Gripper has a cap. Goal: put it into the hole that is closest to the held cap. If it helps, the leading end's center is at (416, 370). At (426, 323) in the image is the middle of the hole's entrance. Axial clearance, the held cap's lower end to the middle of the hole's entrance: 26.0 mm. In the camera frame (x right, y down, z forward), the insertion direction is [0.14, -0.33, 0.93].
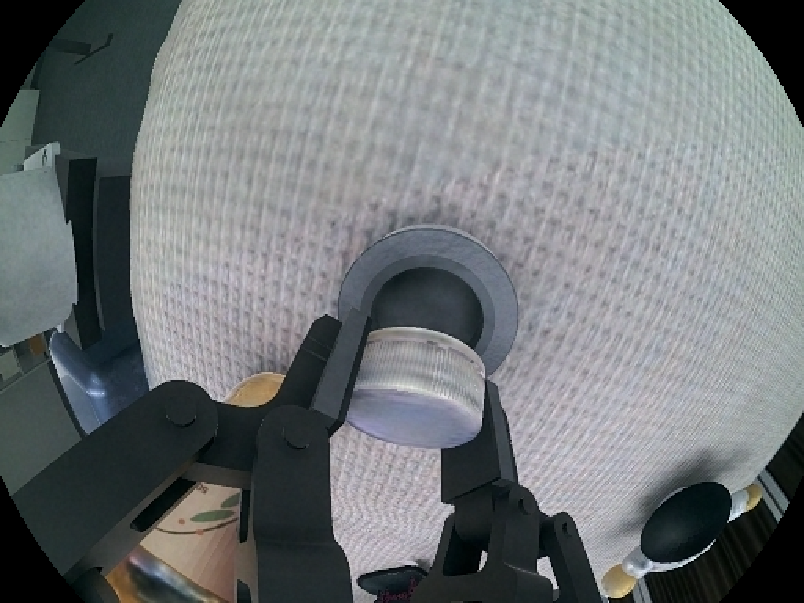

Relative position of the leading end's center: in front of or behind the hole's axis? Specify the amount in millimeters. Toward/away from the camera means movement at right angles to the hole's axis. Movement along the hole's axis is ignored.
4.2 mm behind
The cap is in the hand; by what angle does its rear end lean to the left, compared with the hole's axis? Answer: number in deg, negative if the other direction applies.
0
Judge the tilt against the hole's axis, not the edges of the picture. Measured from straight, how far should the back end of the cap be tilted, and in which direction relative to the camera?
25°, toward the camera
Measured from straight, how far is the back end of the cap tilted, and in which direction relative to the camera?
25°, away from the camera
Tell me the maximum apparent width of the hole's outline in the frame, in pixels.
113
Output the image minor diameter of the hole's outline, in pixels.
104
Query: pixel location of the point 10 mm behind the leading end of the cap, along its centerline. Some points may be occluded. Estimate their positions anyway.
(411, 400)
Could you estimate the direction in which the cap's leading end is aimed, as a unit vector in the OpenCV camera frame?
[0.19, -0.69, 0.69]
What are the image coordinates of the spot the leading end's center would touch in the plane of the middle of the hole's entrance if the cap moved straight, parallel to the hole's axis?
(423, 333)
